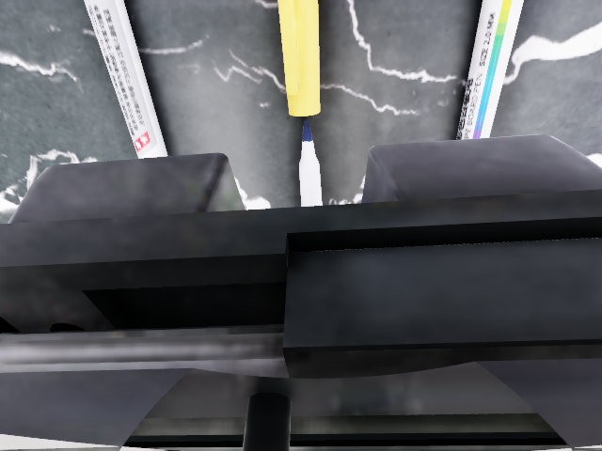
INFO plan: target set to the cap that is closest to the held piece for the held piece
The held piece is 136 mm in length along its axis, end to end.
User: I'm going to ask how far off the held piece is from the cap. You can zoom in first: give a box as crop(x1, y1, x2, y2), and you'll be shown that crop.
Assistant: crop(260, 90, 370, 200)
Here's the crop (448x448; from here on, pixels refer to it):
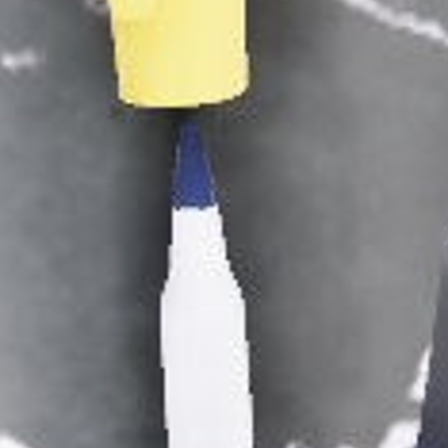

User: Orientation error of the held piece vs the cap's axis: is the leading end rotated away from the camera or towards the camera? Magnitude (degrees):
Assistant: 6° away

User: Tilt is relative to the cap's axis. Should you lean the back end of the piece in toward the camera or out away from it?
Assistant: away

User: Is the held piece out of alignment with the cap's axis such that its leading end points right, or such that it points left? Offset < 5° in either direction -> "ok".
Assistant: ok

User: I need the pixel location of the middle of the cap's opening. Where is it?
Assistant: (183, 92)

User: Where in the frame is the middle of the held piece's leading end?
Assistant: (189, 121)

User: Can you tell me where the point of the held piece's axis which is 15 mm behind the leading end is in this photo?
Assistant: (200, 286)

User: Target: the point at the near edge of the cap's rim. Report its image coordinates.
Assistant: (183, 104)

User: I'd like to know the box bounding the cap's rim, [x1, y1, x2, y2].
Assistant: [129, 80, 237, 104]

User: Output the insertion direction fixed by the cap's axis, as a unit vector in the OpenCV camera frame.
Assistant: [-0.07, -0.85, -0.52]

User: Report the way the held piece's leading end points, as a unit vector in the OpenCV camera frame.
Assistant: [-0.08, -0.90, -0.43]

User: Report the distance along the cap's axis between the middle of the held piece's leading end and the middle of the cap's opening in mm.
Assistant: 3 mm

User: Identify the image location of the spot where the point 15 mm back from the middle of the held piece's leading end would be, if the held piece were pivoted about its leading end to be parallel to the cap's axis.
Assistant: (198, 281)

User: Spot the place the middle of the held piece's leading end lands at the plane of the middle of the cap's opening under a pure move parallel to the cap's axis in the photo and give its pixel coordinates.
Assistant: (186, 82)
